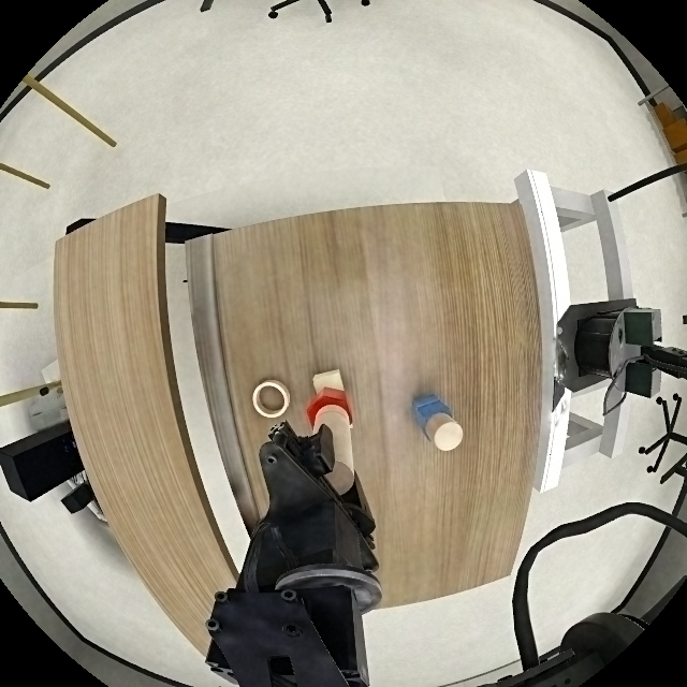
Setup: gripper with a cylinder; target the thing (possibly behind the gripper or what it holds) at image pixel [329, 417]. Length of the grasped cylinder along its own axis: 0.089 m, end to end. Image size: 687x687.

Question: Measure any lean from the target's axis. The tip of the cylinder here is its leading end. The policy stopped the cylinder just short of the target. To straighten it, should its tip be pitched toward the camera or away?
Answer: Its tip should be pitched away from the camera.

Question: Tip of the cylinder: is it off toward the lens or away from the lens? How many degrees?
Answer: Toward the lens, 4°

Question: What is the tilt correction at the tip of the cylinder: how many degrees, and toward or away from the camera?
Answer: 4° away from the camera

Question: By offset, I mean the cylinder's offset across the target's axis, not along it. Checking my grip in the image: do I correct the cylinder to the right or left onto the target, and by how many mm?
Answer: Left, 2.6 mm

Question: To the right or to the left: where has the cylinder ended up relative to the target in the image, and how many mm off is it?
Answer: To the right, 2.6 mm
